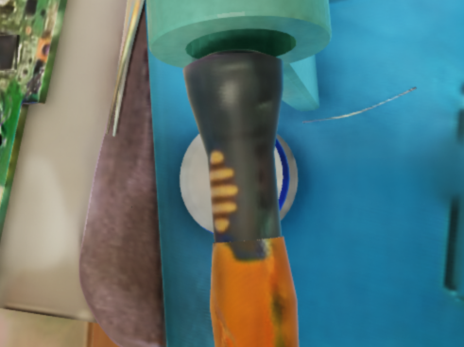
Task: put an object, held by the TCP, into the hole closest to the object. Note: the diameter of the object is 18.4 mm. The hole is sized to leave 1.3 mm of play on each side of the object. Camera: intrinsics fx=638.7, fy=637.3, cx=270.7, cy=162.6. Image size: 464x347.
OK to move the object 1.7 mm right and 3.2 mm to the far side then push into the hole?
Yes. It's already straight, so go ahead.

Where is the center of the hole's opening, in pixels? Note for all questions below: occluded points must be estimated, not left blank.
(241, 47)

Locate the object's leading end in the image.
(232, 56)

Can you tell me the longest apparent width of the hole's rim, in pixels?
112

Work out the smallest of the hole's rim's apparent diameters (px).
34

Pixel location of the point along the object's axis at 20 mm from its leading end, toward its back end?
(241, 164)

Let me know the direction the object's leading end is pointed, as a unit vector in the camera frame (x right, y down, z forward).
[-0.09, -0.99, 0.09]

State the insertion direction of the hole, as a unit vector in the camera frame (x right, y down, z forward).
[-0.08, -0.99, 0.12]

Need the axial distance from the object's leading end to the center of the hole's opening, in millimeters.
2.7

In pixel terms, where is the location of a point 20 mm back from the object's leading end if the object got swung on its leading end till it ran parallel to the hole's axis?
(240, 164)

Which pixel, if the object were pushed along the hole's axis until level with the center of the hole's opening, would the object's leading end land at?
(231, 42)

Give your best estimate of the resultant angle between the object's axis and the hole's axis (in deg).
2
